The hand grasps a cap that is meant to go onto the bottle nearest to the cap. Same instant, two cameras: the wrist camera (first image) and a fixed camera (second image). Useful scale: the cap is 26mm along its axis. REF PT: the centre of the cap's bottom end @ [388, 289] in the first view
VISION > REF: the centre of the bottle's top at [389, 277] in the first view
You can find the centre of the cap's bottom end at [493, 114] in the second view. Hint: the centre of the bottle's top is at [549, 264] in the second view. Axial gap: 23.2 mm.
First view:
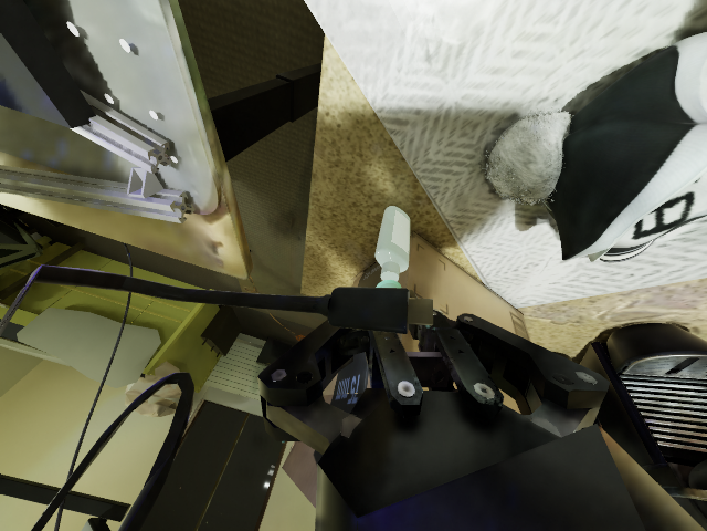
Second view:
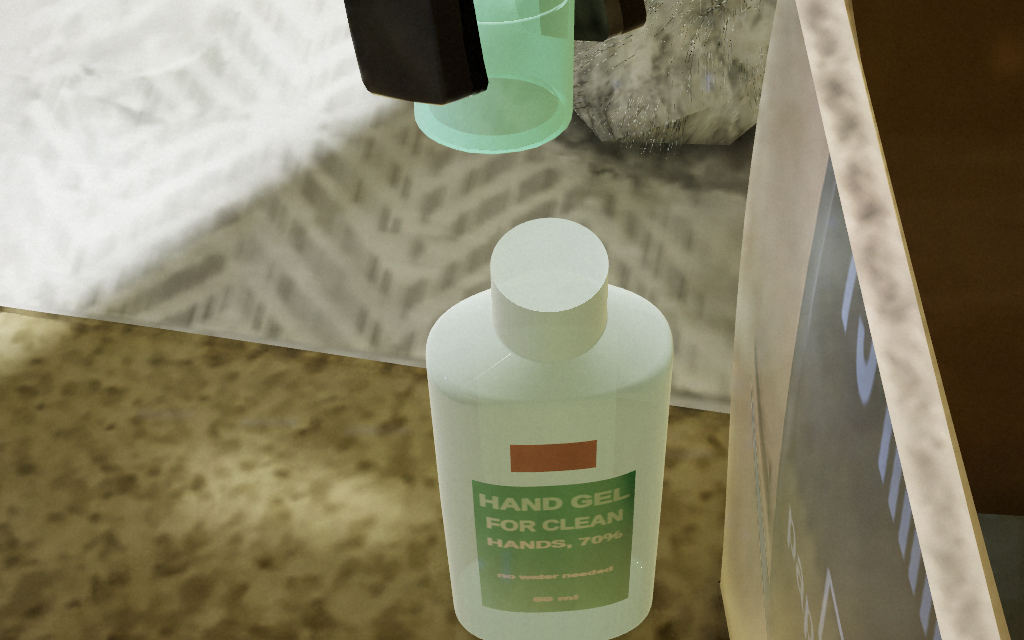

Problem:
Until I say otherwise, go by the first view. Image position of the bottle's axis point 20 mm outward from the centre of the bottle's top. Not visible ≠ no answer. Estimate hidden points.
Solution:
[387, 294]
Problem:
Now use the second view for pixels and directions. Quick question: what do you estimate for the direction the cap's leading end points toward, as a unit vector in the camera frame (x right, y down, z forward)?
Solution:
[0.00, 0.81, 0.59]
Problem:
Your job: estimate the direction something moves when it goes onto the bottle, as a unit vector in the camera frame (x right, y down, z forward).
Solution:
[0.02, 0.58, 0.81]
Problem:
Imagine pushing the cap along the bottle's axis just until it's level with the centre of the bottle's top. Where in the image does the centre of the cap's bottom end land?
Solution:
[498, 215]
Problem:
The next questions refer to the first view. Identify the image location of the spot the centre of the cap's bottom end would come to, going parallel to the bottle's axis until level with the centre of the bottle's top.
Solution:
[390, 269]
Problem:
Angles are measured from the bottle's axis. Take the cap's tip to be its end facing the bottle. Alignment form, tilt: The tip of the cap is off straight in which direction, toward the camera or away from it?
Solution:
The tip is off straight by 14° away from the camera.
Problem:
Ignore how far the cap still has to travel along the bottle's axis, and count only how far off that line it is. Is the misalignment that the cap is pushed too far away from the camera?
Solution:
No
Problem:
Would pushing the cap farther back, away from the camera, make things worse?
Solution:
No
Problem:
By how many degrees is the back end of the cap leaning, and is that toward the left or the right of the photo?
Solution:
13°, toward the right.
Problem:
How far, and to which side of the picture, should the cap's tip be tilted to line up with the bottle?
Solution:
13° to the right
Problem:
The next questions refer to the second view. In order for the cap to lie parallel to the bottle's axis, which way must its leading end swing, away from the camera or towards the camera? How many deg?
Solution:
19 degrees away
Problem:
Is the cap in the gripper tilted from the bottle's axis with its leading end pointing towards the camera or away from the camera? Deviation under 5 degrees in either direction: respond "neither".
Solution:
towards
